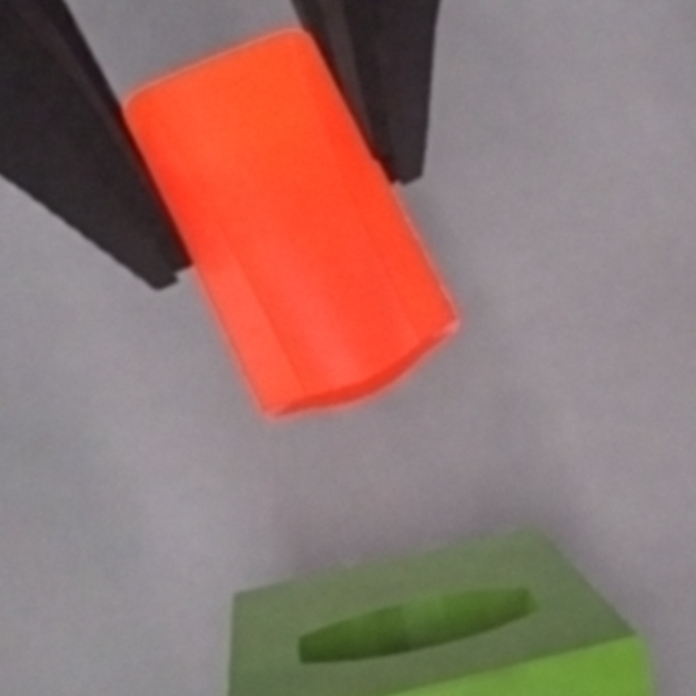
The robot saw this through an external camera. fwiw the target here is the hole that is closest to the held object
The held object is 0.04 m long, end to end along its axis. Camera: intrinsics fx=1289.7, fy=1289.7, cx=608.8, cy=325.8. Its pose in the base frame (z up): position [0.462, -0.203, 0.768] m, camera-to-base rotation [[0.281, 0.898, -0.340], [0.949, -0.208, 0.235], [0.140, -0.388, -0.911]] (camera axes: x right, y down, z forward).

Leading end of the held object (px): (371, 386)
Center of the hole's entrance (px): (418, 623)
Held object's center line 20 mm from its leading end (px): (294, 231)
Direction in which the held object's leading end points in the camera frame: [0.46, 0.89, -0.09]
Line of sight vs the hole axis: 72°
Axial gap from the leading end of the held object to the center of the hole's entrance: 25.4 mm
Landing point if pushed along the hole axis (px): (408, 601)
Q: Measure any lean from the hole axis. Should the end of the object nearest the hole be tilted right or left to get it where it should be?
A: left
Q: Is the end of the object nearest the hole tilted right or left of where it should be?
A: right
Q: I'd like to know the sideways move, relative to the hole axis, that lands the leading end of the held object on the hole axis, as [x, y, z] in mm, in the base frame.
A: [4.0, 0.2, 7.6]
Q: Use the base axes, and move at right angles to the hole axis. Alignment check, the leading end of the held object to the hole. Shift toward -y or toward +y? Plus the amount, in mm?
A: 0.2 mm +y
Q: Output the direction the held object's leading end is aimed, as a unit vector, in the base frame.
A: [0.95, 0.23, -0.20]
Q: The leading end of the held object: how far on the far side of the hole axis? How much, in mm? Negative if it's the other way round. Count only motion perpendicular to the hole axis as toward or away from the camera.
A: 8.6
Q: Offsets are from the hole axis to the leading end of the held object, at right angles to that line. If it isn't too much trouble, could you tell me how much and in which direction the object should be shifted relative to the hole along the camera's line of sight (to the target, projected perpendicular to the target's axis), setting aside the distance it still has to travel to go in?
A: 8.6 mm toward the camera
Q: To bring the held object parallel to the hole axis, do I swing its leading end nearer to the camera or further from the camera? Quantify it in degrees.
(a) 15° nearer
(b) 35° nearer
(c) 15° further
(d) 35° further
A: c
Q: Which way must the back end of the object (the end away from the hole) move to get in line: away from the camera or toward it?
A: Toward it
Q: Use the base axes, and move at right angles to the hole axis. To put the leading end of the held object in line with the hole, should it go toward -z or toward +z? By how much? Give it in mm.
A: 7.6 mm +z
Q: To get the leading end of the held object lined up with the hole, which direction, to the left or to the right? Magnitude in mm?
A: 0.7 mm right
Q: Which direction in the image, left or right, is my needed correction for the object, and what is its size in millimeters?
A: Right, 0.7 mm
